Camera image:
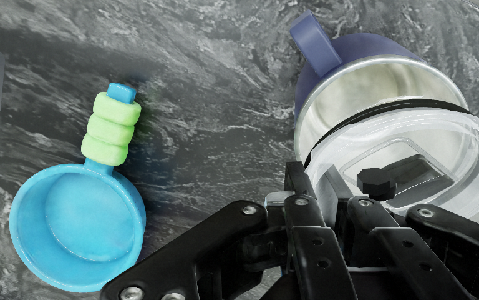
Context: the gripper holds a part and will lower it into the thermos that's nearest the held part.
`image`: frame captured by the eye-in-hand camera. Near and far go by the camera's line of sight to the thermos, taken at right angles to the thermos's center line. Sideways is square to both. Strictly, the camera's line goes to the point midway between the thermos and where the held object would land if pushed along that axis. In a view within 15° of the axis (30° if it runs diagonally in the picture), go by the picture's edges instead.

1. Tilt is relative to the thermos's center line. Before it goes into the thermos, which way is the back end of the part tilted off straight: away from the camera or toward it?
The back end is tilted 21° away from the camera.

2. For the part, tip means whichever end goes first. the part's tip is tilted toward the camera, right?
yes
